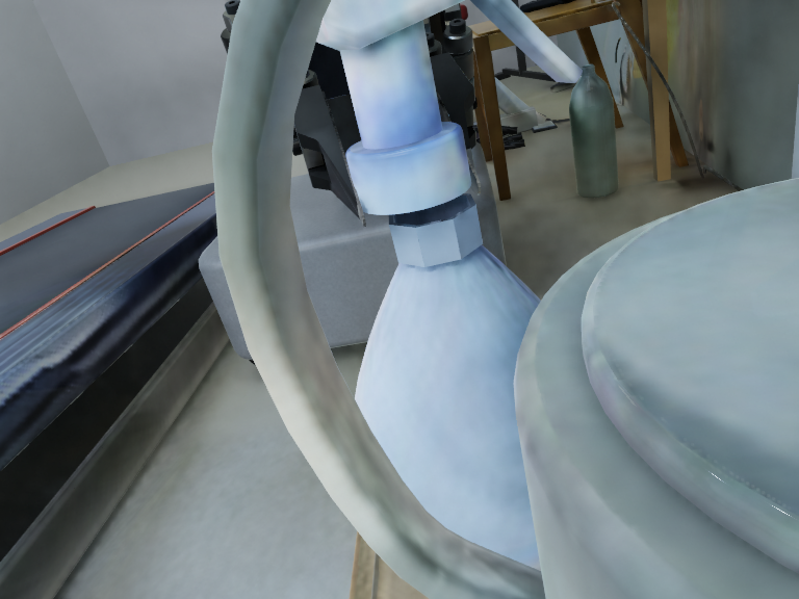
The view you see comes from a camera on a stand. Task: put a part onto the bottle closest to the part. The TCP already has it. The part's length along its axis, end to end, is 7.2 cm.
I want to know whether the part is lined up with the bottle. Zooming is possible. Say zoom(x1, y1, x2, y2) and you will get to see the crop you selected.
zoom(210, 0, 560, 350)
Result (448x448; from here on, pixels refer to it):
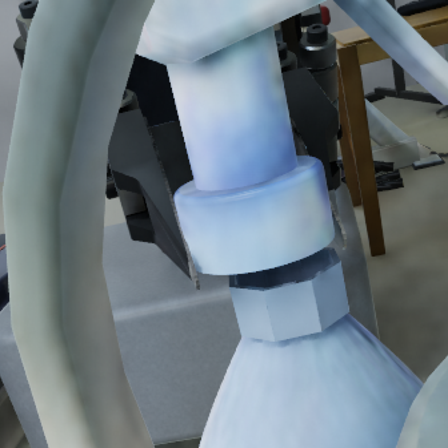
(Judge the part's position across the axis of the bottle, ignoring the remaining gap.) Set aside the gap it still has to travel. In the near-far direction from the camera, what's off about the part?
It's too near the camera.
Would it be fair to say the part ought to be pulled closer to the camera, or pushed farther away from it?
pushed
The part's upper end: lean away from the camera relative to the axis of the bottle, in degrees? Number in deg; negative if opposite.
1
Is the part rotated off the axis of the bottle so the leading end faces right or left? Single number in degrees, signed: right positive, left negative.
-1
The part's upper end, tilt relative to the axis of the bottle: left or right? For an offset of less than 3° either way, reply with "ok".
ok
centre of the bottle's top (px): (282, 267)
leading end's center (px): (262, 247)
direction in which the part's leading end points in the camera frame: [0.21, 0.88, 0.43]
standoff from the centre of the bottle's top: 0.6 cm
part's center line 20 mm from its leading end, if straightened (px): (241, 156)
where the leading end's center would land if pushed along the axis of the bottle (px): (268, 274)
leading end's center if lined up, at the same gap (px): (276, 240)
